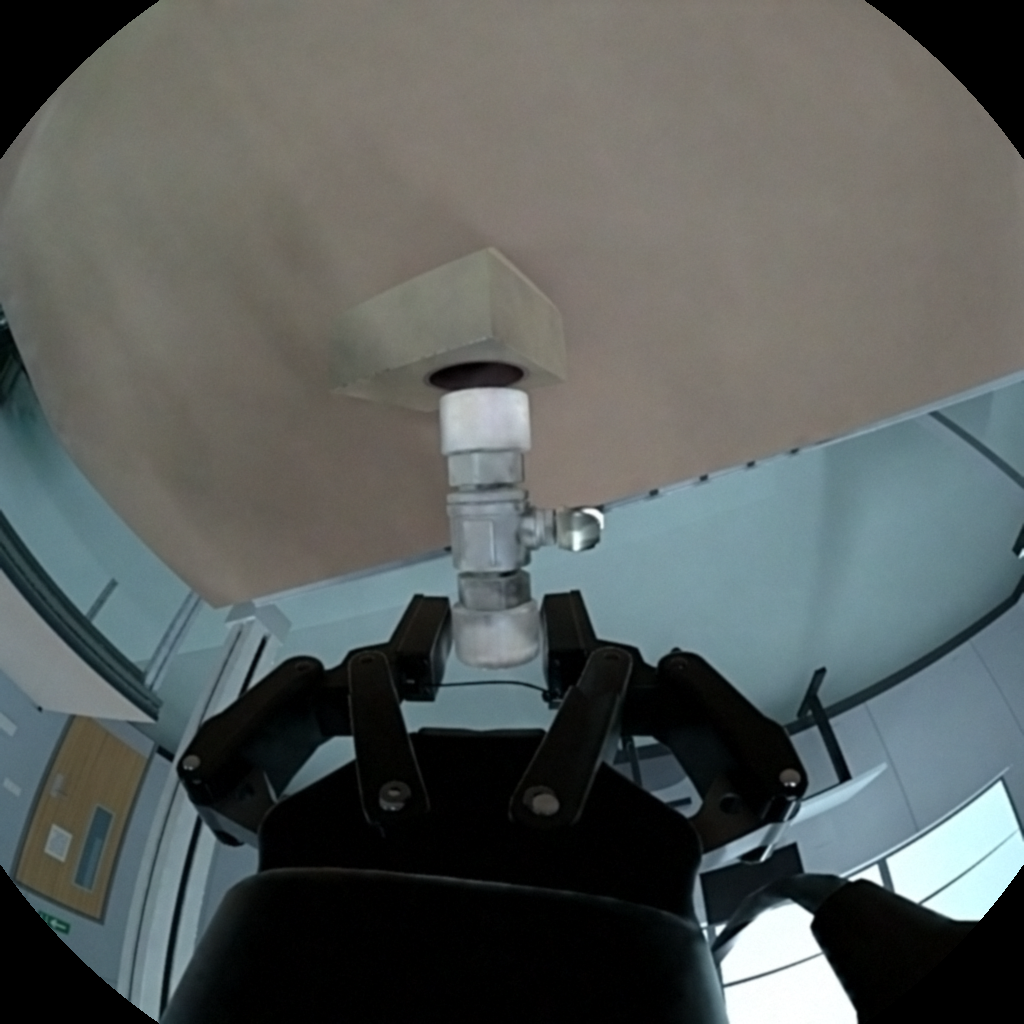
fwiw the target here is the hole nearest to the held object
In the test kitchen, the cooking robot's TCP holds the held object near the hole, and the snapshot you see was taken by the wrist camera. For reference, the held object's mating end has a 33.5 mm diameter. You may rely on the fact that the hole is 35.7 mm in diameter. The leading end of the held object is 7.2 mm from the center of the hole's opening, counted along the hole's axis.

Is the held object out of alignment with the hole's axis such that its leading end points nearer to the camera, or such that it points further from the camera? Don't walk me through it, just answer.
nearer

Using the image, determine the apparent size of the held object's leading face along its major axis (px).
88 px

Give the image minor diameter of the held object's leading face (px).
19 px

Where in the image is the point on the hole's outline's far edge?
[477, 390]

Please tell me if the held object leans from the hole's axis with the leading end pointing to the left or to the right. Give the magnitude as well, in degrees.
right, 1°

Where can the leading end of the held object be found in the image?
[483, 397]

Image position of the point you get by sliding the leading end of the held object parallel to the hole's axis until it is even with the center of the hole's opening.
[482, 380]

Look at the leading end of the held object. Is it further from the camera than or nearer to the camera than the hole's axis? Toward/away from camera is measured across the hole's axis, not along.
further

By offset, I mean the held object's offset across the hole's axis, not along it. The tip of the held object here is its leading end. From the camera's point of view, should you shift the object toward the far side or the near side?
The near side

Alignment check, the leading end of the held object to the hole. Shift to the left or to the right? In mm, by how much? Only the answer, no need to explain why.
left, 2.2 mm

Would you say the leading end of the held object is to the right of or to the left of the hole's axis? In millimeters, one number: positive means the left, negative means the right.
-2.2

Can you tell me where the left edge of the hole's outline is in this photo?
[429, 381]

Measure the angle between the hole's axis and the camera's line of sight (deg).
73°

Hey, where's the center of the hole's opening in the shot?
[476, 377]
